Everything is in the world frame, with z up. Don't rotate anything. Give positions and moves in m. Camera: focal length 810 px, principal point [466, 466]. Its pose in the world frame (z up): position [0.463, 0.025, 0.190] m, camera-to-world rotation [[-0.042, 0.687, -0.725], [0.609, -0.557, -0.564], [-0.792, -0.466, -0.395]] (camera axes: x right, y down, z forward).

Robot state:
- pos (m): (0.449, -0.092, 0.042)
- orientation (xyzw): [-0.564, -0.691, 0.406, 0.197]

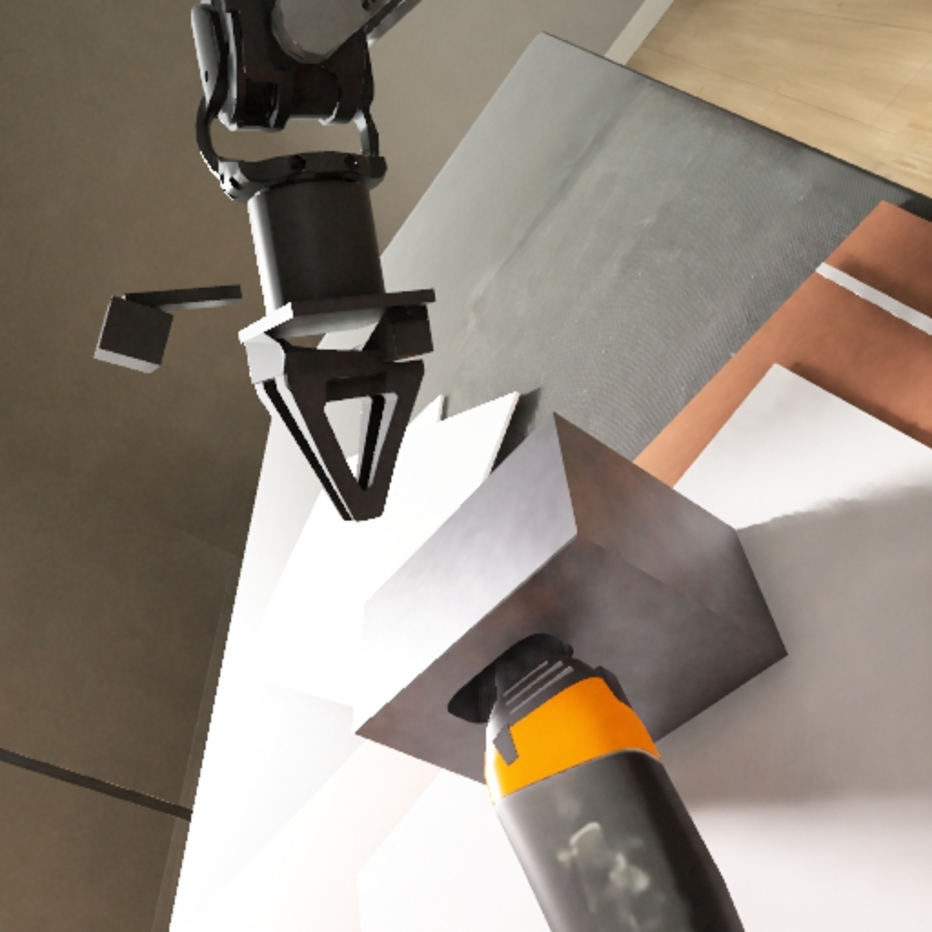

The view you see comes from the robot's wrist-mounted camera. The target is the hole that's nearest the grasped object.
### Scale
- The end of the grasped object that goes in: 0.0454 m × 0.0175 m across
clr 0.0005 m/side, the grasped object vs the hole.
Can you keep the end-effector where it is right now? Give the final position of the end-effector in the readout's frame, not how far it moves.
(0.449, -0.092, 0.042)
